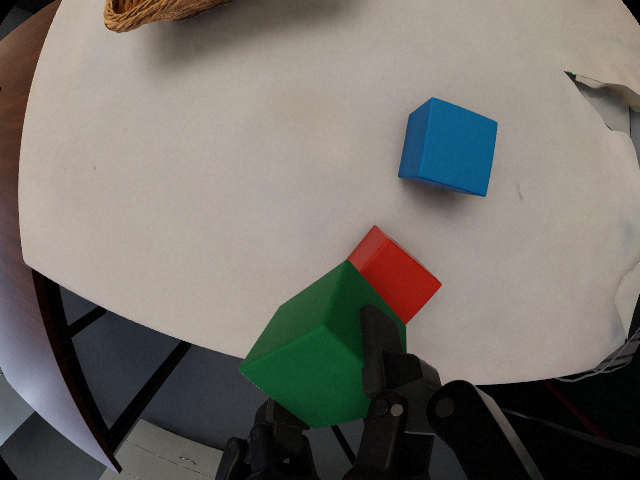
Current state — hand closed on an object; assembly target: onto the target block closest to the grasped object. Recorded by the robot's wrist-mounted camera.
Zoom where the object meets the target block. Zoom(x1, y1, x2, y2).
zoom(190, 150, 520, 480)
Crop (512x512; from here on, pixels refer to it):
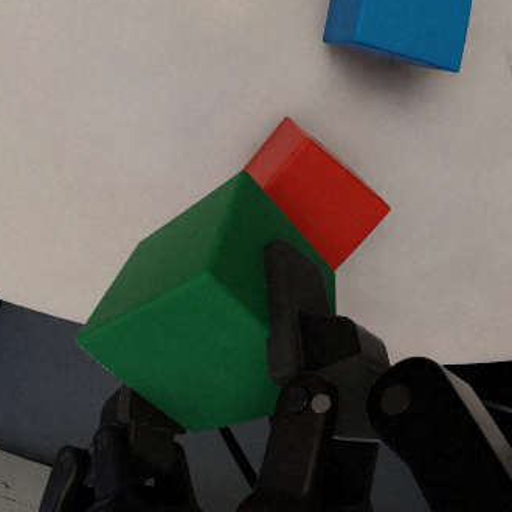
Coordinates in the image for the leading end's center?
(234, 259)
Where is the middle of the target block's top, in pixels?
(312, 222)
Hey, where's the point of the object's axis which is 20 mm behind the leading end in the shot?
(222, 298)
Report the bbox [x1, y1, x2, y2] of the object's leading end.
[137, 166, 336, 327]
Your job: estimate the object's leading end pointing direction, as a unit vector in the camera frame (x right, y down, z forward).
[0.24, -0.35, 0.90]
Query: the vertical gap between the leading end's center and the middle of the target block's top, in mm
25
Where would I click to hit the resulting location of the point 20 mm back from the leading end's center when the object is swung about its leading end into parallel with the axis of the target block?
(236, 291)
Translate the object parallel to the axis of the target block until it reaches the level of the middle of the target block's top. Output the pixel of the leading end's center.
(232, 228)
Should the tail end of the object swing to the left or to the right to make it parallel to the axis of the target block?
right
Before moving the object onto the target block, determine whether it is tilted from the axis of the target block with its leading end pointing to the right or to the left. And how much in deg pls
14 degrees right
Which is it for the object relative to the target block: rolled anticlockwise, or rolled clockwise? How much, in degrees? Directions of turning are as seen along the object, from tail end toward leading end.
11 degrees clockwise
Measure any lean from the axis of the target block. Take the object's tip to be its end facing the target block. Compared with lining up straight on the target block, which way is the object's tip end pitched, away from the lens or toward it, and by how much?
Toward the lens, 4°
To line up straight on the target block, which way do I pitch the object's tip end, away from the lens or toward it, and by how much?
Away from the lens, 4°
